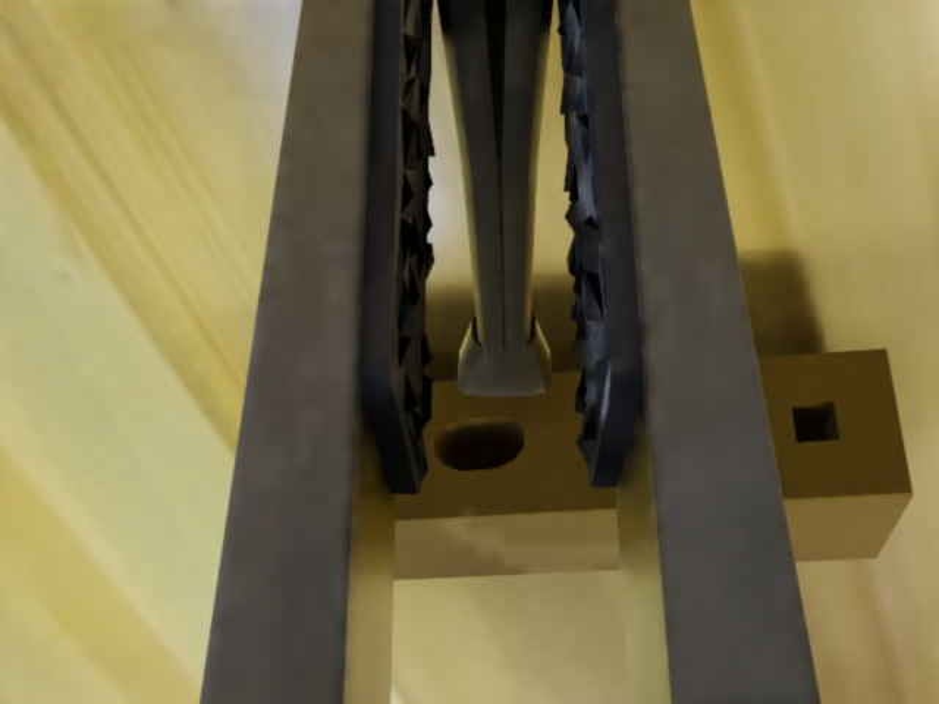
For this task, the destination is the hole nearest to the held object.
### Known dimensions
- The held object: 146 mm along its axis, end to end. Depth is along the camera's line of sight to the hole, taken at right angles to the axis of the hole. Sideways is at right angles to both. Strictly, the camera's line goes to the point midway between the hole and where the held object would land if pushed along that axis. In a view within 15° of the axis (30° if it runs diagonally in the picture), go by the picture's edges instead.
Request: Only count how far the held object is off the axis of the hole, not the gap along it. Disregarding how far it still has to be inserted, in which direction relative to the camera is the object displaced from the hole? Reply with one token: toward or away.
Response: toward

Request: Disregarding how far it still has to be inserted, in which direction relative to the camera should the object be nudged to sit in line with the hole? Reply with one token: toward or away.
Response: away

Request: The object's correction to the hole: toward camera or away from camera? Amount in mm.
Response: Away from camera, 4.2 mm.

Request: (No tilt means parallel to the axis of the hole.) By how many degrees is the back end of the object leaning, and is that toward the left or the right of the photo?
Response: 11.5°, toward the right.

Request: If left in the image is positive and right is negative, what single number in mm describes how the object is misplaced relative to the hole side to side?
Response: -7.0 mm

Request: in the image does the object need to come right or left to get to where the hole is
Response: left

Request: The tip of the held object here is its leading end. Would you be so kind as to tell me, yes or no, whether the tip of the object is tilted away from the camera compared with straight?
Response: No

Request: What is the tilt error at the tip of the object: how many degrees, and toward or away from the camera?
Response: 8.8° toward the camera
